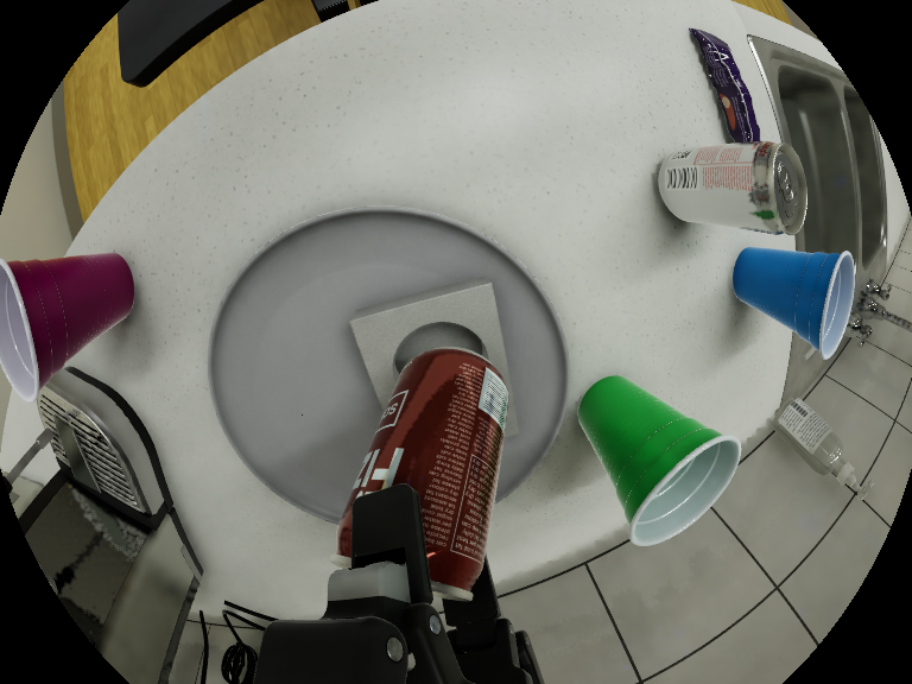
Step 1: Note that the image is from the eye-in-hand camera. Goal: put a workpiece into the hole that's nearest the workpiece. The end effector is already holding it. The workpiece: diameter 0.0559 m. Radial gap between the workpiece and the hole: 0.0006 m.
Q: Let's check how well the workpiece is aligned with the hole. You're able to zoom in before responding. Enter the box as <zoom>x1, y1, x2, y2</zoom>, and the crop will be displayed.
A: <zoom>300, 280, 590, 570</zoom>
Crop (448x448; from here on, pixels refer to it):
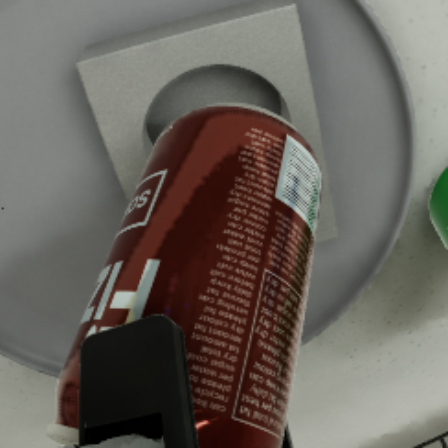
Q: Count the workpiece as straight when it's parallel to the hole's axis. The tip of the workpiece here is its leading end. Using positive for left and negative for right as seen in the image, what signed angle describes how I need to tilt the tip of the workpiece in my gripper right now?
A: 23°
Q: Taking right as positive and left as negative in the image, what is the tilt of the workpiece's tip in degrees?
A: 23°
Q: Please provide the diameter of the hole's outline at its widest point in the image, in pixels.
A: 150 px
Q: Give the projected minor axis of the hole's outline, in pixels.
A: 134 px
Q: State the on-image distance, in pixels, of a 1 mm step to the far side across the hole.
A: 2.4
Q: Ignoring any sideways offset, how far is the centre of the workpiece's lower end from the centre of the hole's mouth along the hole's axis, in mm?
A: 21.8 mm
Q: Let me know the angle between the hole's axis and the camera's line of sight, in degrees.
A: 26°
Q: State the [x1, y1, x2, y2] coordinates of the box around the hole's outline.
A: [142, 64, 291, 200]
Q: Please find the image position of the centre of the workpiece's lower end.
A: [242, 150]
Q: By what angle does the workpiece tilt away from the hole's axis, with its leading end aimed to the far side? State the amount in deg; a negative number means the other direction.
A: -18
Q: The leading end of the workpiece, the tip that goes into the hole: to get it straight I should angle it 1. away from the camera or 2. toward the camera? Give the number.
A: 1
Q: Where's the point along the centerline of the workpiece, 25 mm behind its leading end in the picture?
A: [226, 210]
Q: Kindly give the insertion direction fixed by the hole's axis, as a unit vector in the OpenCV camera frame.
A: [-0.13, -0.36, 0.93]
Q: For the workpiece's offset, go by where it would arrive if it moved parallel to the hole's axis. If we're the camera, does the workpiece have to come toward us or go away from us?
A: away from us
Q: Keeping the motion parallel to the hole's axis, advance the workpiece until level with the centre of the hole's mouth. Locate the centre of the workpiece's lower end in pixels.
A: [235, 124]
